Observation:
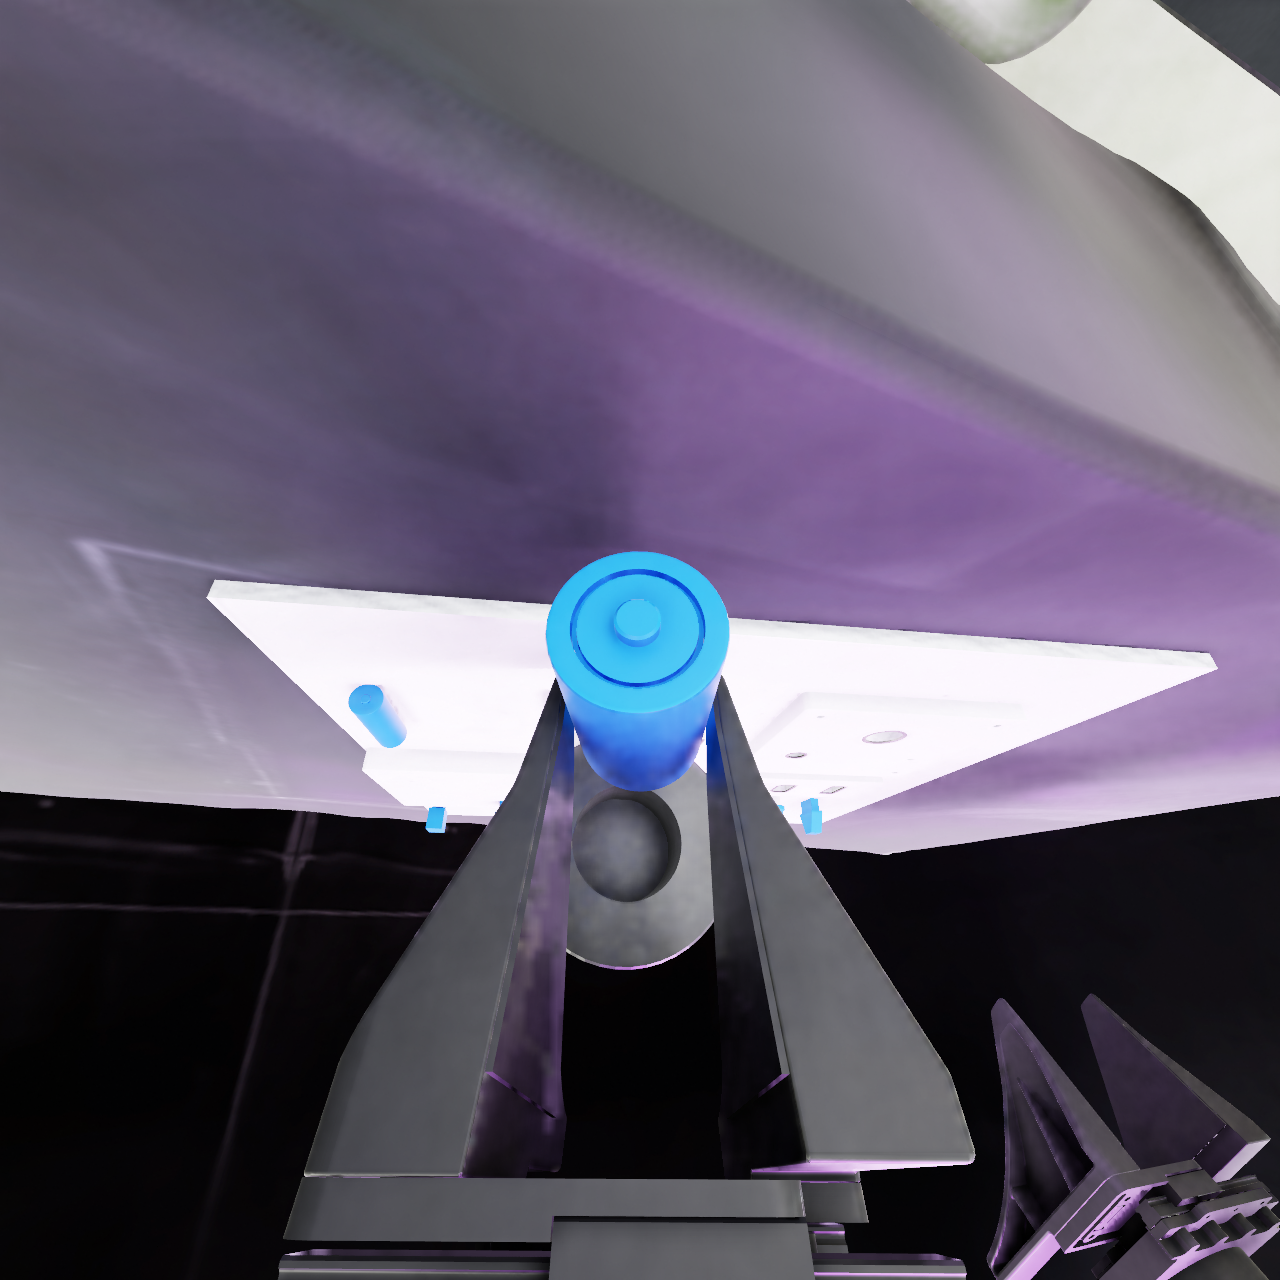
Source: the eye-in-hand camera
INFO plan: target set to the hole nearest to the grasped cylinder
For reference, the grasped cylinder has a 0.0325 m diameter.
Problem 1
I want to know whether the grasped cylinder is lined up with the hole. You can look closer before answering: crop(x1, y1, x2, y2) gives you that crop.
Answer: crop(460, 480, 970, 990)
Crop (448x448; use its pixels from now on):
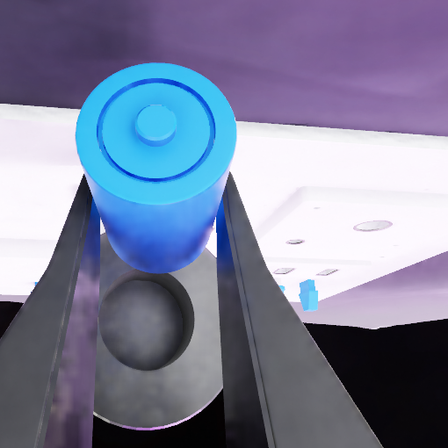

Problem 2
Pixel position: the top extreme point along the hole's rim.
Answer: [147, 267]

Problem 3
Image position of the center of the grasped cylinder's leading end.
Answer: [158, 220]

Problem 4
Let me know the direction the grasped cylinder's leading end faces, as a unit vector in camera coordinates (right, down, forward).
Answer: [0.01, 0.47, 0.88]

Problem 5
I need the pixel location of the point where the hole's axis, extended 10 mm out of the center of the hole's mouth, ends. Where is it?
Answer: [150, 312]

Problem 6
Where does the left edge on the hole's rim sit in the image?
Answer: [98, 315]

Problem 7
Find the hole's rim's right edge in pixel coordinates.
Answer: [195, 317]

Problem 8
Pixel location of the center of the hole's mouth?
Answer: [147, 316]

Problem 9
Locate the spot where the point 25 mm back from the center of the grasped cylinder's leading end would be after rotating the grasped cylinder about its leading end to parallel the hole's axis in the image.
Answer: [172, 189]

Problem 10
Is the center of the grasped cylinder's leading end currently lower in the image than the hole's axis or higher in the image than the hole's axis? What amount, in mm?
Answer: 23.1 mm higher

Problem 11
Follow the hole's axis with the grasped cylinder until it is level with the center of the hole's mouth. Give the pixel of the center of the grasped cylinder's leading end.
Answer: [144, 251]

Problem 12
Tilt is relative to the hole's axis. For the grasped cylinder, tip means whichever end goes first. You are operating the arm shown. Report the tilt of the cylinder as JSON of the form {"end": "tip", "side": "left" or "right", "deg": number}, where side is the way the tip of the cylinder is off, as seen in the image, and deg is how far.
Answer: {"end": "tip", "side": "right", "deg": 9}

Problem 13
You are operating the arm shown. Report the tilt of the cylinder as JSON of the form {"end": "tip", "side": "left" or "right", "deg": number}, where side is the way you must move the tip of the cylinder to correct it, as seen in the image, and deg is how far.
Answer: {"end": "tip", "side": "left", "deg": 9}

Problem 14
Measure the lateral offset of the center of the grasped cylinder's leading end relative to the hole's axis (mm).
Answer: 23.1
